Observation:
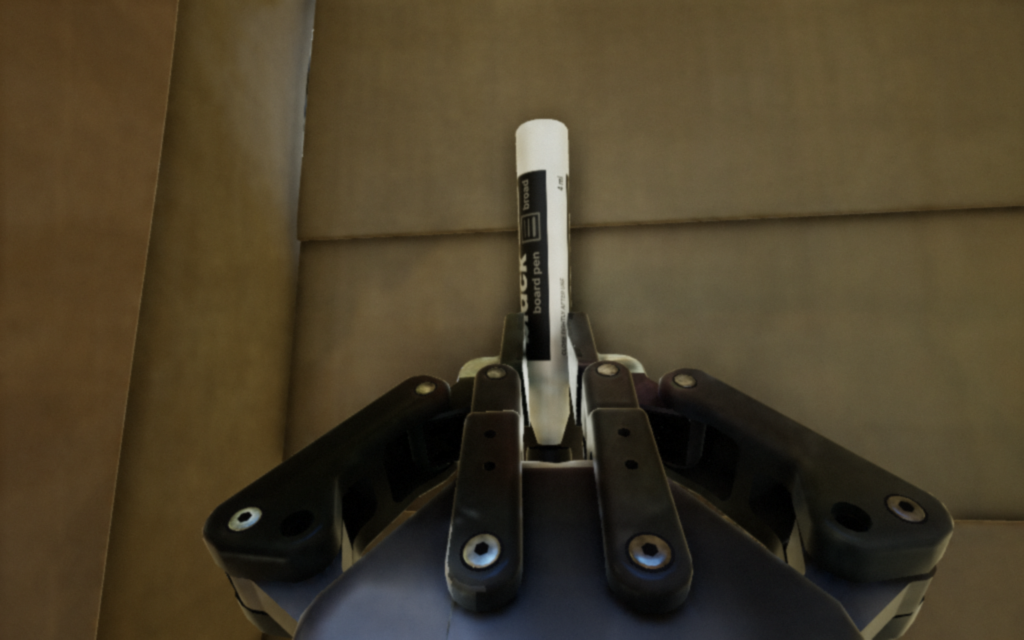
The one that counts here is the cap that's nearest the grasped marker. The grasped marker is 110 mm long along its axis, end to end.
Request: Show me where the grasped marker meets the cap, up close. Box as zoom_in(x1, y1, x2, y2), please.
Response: zoom_in(490, 330, 660, 500)
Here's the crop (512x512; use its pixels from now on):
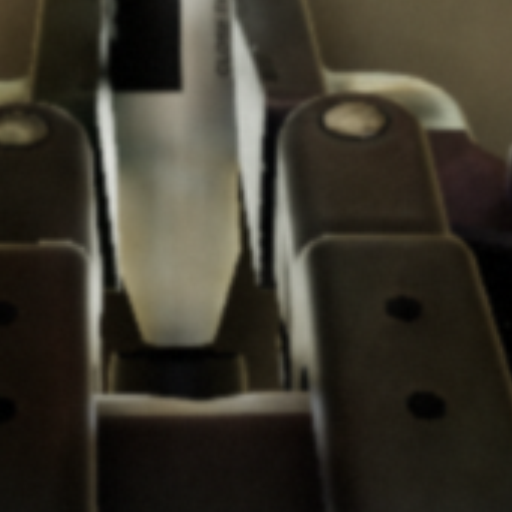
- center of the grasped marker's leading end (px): [178, 339]
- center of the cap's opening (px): [176, 358]
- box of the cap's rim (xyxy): [113, 352, 240, 363]
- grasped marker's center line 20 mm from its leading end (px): [174, 163]
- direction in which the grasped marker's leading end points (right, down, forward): [0.02, 1.00, -0.05]
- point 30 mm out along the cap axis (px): [171, 91]
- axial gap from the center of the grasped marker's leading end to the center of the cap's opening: 1.9 mm
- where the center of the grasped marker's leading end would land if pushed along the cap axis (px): [179, 356]
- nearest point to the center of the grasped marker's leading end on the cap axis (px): [176, 340]
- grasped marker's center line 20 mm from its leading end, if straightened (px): [175, 163]

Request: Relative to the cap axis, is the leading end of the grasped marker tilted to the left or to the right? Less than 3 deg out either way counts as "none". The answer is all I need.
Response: none

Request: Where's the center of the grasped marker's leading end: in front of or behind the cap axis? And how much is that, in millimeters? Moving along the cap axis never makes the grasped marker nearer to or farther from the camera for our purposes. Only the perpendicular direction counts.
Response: Unclear from this view: somewhere between 3.0 mm in front and 14.0 mm behind. A closer look or another angle would help.

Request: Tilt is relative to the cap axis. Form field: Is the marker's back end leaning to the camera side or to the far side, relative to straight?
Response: The back end leans 8° to the camera side.

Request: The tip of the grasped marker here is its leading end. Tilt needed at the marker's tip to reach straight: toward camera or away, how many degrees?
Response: Toward, 8°
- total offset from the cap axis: 2.5 mm
